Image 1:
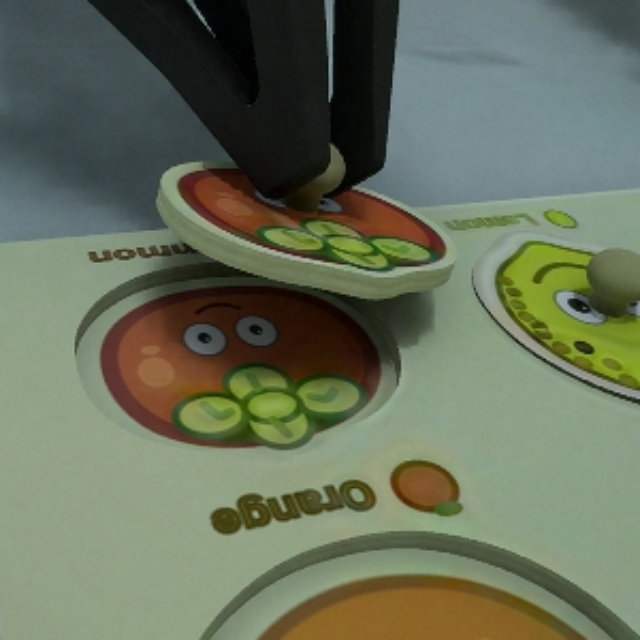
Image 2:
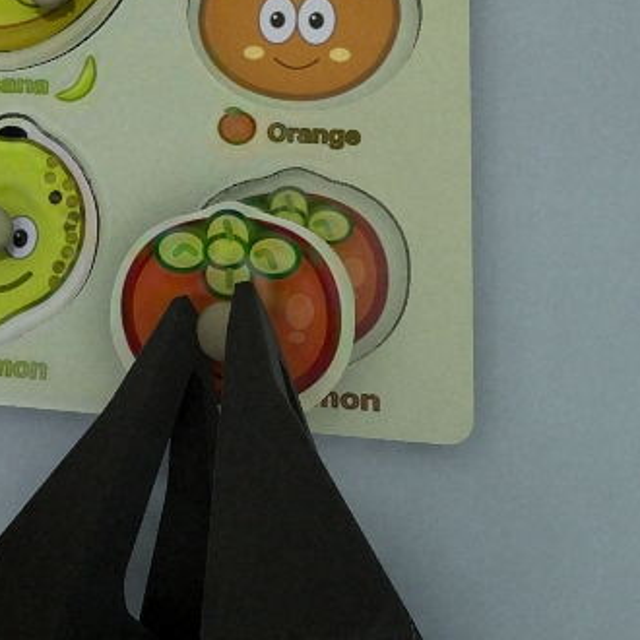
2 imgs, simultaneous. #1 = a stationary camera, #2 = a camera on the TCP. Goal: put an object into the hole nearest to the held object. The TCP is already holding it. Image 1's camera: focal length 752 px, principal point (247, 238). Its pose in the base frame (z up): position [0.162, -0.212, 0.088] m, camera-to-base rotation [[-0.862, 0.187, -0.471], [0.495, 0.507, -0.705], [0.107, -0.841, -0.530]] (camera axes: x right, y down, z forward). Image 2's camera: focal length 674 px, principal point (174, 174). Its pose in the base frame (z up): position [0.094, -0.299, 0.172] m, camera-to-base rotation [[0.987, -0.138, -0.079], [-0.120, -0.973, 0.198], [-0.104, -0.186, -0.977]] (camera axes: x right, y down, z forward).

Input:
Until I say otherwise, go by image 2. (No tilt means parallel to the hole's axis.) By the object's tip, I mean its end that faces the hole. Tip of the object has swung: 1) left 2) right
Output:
2
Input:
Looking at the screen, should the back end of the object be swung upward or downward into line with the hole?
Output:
upward
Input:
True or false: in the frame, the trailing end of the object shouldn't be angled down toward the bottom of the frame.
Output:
True
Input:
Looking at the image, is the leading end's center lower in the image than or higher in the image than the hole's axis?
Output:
Lower
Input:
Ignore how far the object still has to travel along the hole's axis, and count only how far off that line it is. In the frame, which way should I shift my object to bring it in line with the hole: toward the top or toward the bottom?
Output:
top
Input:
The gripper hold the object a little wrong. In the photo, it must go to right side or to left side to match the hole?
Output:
Right side
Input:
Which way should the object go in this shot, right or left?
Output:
It should go right.
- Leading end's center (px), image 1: (307, 231)
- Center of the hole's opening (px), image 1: (240, 341)
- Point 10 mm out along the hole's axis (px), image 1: (246, 293)
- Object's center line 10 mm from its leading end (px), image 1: (323, 178)
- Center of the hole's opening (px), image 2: (293, 270)
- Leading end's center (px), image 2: (229, 311)
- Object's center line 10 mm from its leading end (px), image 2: (218, 316)
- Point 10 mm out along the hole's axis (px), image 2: (296, 268)
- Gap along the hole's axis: 14 mm
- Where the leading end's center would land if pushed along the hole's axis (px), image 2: (230, 310)
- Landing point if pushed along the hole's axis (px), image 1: (296, 294)
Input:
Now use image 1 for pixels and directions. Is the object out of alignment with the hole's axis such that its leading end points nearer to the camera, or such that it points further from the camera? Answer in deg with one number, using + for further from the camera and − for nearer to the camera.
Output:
-11.0
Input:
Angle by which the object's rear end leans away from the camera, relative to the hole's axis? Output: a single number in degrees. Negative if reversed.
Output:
11.0
